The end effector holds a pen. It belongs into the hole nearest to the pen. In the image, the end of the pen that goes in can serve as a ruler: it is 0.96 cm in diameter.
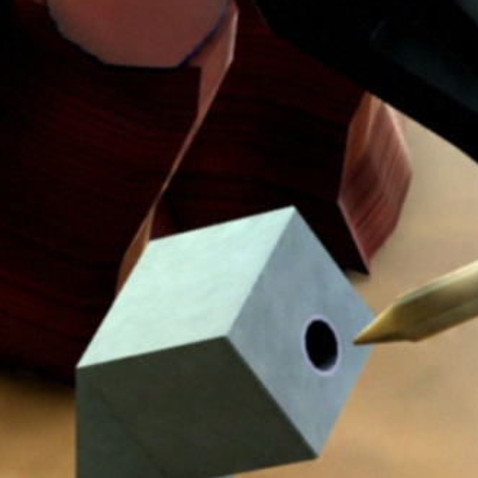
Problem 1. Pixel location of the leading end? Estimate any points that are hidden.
(354, 342)

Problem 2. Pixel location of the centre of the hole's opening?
(321, 345)

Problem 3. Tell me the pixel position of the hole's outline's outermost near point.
(305, 348)

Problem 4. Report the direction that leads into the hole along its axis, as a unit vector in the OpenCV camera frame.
[-0.80, 0.18, 0.57]

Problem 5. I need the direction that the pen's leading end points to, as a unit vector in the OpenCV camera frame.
[-0.79, 0.35, 0.50]

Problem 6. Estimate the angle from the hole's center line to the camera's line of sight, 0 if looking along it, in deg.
52.3 deg

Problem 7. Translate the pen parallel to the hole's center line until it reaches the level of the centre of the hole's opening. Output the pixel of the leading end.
(292, 355)

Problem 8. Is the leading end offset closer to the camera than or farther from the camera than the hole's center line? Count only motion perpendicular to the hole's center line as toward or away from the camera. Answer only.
Closer

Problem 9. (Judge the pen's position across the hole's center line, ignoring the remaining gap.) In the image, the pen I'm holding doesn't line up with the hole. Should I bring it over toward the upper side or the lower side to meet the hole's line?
upper

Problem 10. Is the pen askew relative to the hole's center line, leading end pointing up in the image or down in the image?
Down

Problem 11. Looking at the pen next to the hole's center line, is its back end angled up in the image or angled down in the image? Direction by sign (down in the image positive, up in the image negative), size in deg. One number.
-9.8

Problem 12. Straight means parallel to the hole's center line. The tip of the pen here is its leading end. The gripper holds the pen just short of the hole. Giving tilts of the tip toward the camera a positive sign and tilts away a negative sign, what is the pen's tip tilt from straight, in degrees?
+4.3°

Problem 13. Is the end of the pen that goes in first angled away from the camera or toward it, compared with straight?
toward

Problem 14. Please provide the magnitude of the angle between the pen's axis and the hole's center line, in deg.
10.7 deg
